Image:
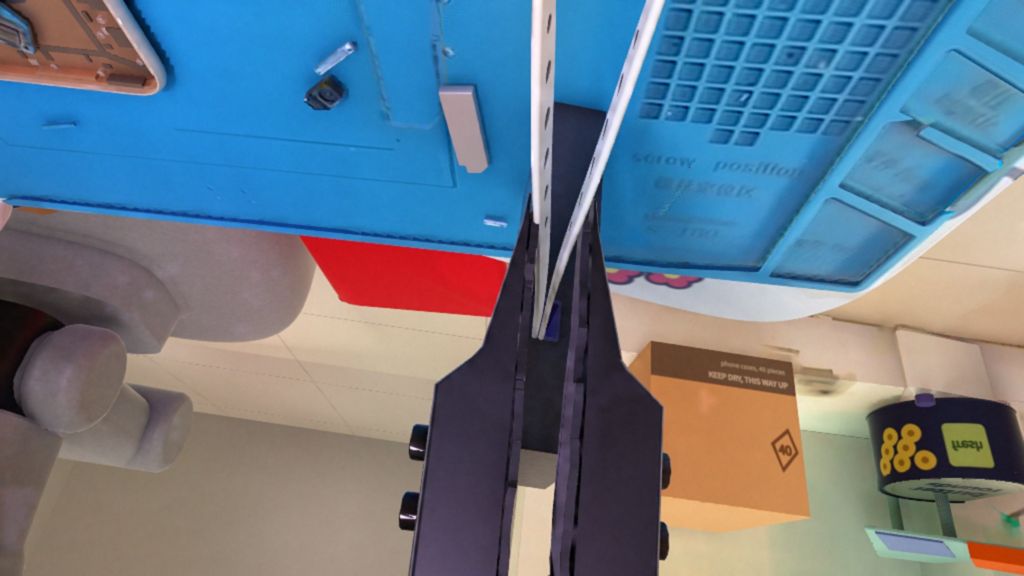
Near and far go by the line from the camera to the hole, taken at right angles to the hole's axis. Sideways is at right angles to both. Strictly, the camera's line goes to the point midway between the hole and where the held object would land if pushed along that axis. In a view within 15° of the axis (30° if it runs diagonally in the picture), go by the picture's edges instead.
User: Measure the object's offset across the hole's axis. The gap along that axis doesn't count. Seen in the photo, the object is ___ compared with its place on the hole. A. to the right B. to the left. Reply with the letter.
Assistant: B
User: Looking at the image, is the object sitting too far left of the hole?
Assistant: Yes
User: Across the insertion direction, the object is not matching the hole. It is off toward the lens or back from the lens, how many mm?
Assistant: Toward the lens, 4.0 mm.
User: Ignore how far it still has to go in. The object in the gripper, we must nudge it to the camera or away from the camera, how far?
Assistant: Away from the camera, 4.0 mm.
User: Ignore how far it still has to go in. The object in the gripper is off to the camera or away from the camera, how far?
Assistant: To the camera, 4.0 mm.
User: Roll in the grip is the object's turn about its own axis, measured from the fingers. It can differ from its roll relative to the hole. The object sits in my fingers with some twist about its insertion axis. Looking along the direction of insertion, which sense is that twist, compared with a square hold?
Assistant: Clockwise
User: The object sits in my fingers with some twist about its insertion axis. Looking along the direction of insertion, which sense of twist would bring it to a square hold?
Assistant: Counterclockwise
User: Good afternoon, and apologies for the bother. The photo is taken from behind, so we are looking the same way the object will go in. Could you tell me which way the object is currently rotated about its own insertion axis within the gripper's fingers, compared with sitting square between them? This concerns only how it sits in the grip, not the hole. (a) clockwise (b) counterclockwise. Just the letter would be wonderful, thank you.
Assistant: a
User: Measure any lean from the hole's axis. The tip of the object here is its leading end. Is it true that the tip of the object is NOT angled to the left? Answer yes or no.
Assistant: yes
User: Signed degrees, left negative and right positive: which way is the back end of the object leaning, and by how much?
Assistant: -6°
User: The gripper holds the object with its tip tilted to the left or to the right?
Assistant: The tip is tilted to the right.
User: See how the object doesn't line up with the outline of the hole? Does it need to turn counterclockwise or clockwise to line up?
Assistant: counterclockwise
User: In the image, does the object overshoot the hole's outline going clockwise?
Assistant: Yes.
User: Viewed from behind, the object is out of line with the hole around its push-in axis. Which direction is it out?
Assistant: Clockwise
